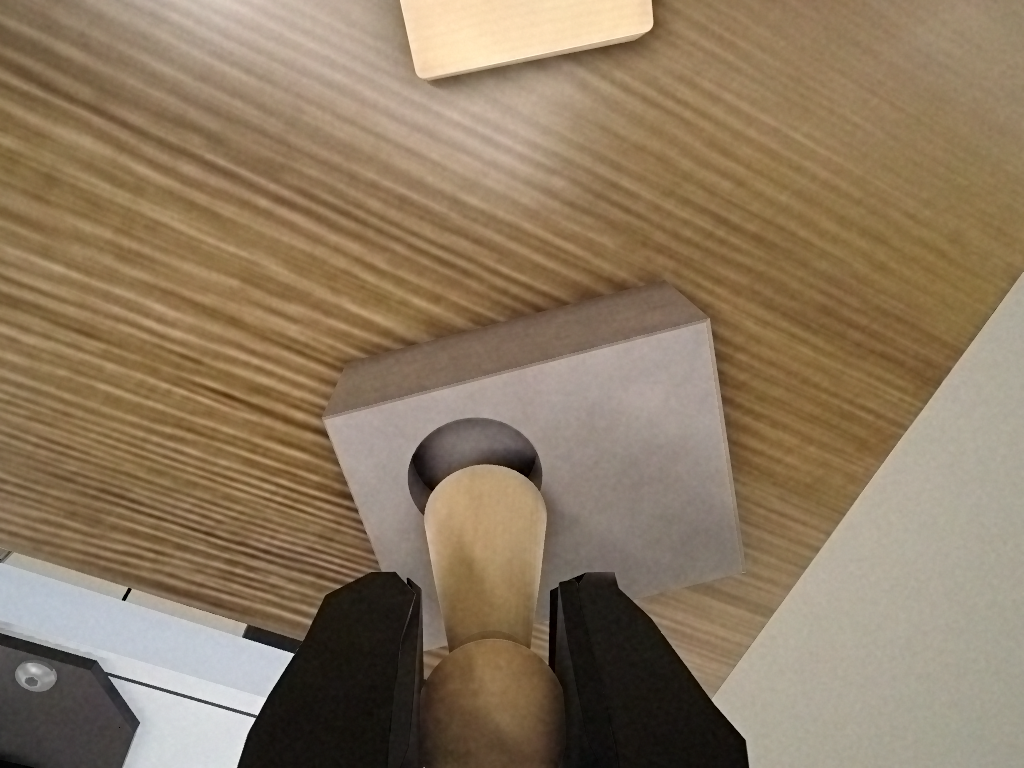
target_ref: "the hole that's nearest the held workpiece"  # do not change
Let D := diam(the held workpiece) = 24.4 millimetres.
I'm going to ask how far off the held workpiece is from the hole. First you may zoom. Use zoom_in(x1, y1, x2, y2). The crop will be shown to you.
zoom_in(120, 148, 740, 768)
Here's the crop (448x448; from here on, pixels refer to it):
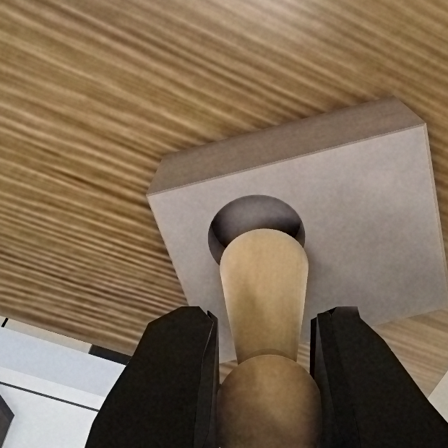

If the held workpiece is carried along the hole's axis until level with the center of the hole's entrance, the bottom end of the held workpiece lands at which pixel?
(264, 265)

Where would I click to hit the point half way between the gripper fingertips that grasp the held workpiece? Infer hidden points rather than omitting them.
(266, 353)

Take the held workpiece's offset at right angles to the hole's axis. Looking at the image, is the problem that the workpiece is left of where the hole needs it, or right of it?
It's right of it.

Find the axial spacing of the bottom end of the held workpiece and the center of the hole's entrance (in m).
0.0008

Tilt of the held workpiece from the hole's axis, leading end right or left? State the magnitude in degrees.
1° right

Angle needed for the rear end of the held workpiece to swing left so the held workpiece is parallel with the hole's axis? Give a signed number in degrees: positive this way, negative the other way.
-1

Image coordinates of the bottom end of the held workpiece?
(264, 267)

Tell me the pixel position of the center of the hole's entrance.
(256, 239)

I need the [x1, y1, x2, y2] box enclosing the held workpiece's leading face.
[219, 228, 308, 304]

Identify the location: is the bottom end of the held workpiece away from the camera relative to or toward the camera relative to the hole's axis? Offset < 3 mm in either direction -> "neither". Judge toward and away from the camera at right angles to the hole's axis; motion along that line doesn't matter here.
Away

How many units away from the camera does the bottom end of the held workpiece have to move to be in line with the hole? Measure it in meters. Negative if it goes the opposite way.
-0.0086

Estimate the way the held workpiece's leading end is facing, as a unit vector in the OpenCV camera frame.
[-0.05, -0.36, 0.93]

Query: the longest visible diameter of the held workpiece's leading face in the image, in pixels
88

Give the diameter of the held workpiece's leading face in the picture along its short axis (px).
76

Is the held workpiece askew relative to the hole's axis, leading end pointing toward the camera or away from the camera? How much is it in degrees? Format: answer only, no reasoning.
1° away
